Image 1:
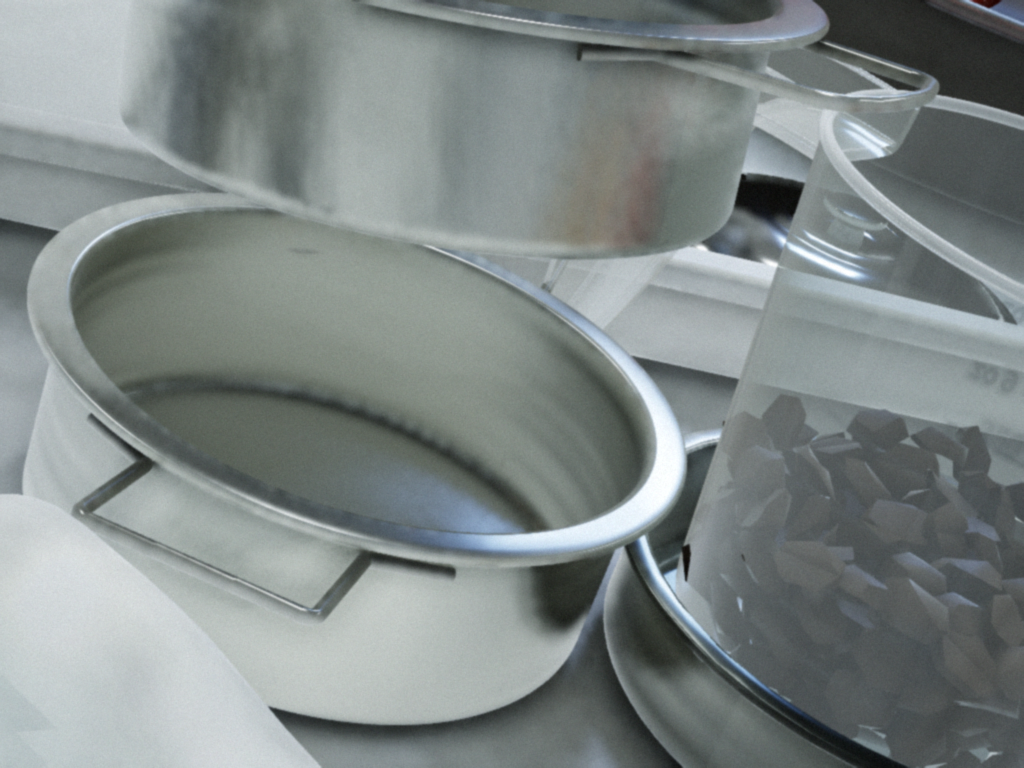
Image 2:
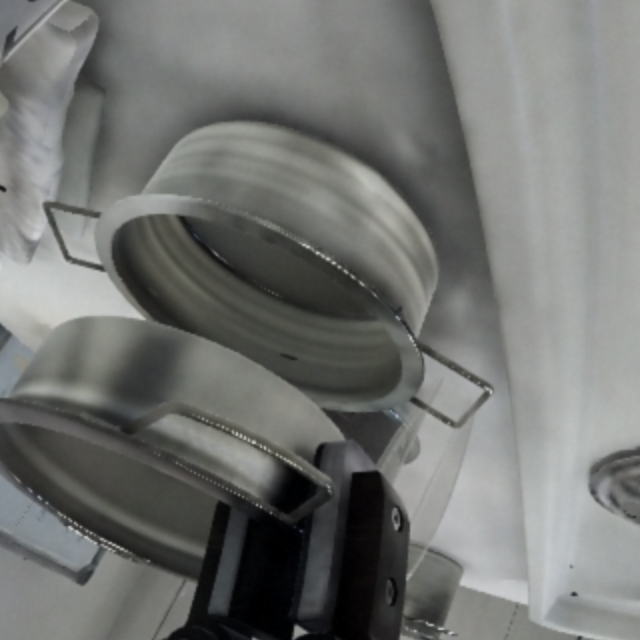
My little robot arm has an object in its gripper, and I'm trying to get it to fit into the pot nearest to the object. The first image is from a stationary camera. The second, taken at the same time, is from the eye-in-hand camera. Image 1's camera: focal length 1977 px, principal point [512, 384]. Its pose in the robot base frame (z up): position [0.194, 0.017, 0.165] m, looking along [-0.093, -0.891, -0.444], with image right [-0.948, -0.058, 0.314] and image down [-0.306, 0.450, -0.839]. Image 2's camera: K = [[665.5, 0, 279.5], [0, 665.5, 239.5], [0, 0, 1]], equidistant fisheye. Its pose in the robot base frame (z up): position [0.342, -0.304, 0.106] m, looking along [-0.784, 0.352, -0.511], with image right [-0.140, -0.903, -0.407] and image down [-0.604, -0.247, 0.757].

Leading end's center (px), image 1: [427, 159]
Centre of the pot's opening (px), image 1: [370, 352]
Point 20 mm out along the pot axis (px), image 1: [410, 232]
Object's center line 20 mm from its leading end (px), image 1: [452, 16]
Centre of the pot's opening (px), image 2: [248, 323]
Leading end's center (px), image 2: [193, 420]
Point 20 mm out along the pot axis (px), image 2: [216, 385]
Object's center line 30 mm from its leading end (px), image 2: [145, 524]
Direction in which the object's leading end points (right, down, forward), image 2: [0.32, -0.69, 0.65]
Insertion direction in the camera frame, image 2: [0.41, -0.76, 0.51]
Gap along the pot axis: 3.13 cm
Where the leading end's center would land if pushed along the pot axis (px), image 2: [246, 320]
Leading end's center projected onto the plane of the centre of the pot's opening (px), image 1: [363, 351]
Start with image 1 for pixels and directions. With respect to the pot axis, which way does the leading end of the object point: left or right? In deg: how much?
Right, 8 deg
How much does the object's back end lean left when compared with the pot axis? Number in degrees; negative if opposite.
8
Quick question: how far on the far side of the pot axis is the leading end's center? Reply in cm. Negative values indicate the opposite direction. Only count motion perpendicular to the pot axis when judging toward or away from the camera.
-0.05
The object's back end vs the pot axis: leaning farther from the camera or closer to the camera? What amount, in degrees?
Farther, 6 deg
